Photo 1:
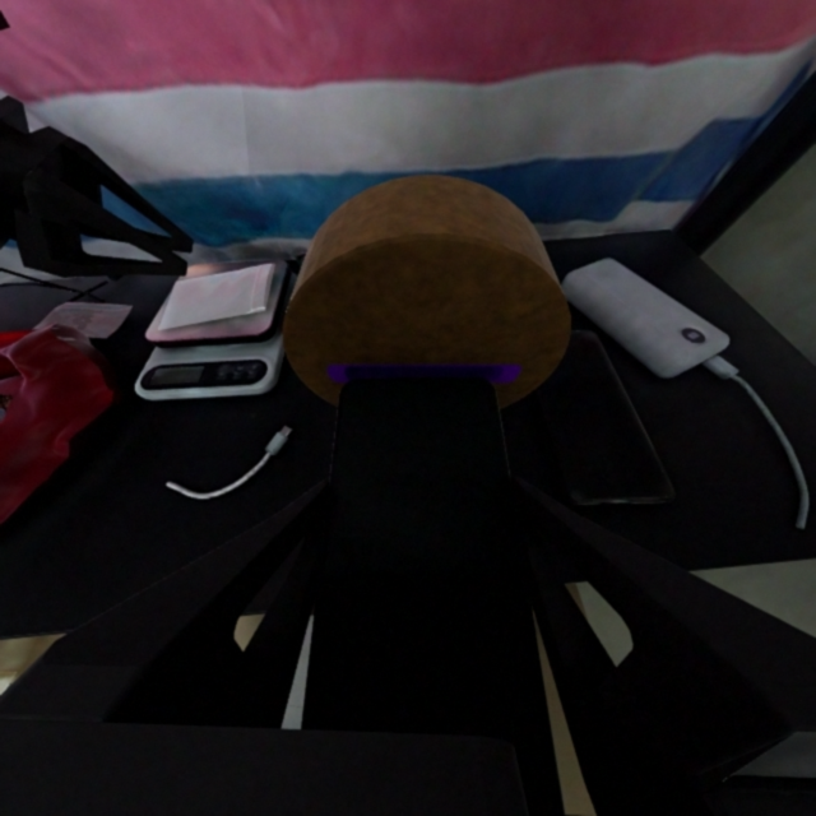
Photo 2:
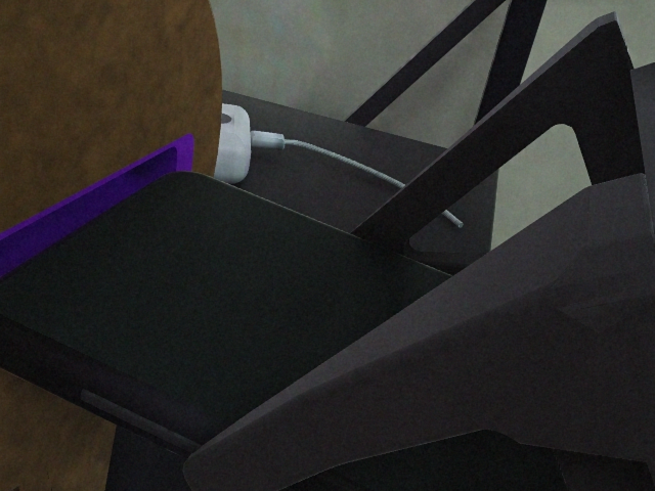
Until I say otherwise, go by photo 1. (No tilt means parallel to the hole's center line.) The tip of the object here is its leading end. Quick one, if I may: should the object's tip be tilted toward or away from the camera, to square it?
Away
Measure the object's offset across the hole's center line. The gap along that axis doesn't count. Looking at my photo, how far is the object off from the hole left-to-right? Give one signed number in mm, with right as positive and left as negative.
-3 mm
